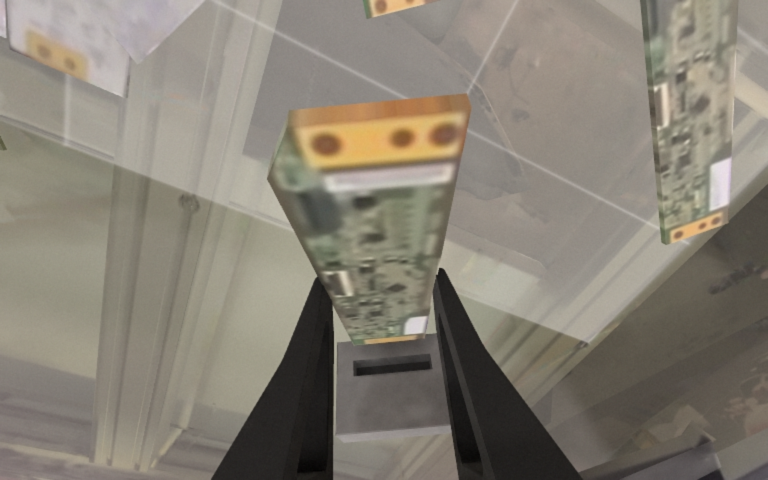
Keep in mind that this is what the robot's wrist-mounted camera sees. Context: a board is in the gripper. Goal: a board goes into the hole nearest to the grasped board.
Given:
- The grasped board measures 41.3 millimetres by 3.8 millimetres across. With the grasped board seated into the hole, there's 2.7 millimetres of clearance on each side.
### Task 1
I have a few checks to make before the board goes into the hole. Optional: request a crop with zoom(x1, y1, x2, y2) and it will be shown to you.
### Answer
zoom(270, 130, 570, 430)
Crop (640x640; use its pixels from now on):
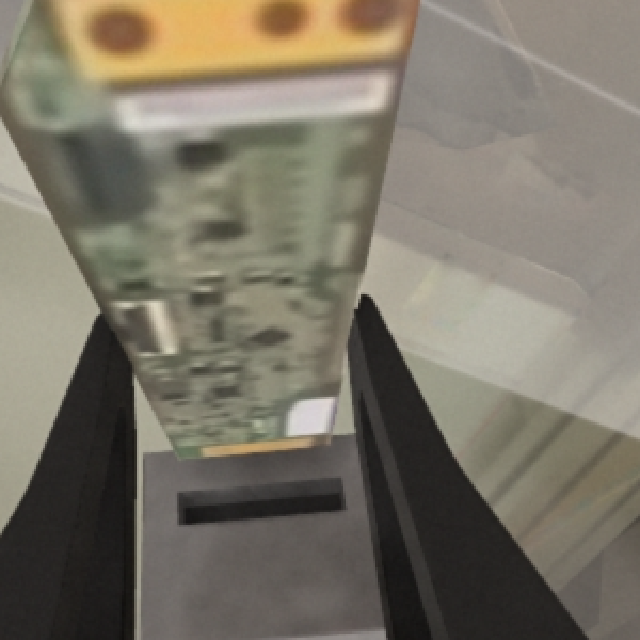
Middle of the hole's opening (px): [260, 501]
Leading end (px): [253, 445]
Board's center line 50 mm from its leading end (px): [244, 388]
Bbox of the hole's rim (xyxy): [177, 476, 346, 525]
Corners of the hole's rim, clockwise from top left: [177, 492], [341, 476], [346, 510], [178, 525]
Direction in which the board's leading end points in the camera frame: [0.05, 0.50, 0.86]
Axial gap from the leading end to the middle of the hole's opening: 13.4 mm
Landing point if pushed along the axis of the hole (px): [255, 463]
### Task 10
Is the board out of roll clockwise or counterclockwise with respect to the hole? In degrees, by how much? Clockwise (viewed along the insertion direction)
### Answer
0 degrees
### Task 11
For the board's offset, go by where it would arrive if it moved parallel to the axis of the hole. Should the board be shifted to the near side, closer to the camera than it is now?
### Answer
Yes
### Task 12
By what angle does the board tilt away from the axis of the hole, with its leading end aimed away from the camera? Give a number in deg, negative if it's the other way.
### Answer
8
